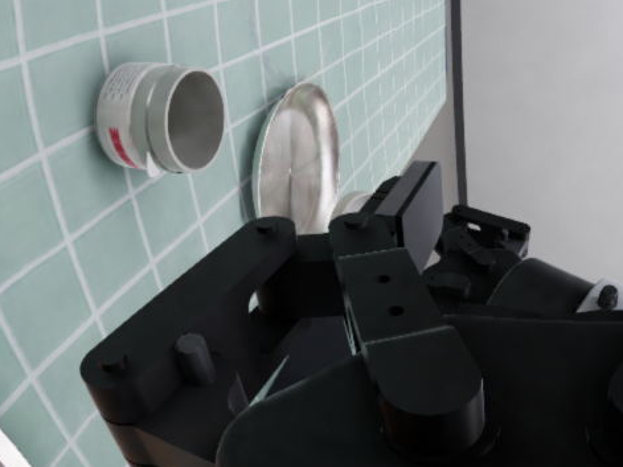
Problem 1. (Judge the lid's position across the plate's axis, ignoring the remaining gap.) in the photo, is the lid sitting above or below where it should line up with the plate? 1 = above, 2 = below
2

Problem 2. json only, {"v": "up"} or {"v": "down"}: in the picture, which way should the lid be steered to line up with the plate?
{"v": "up"}

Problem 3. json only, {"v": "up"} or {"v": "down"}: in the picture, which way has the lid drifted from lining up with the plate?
{"v": "down"}

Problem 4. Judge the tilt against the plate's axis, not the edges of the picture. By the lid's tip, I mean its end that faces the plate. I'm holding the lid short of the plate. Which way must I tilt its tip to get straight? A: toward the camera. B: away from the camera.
A

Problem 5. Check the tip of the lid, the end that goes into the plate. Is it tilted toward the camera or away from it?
Away from it

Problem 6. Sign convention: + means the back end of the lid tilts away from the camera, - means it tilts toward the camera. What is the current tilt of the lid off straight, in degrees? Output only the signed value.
-28

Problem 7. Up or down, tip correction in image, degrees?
Down 6°

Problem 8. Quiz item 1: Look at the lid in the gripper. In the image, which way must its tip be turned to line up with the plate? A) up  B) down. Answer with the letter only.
B
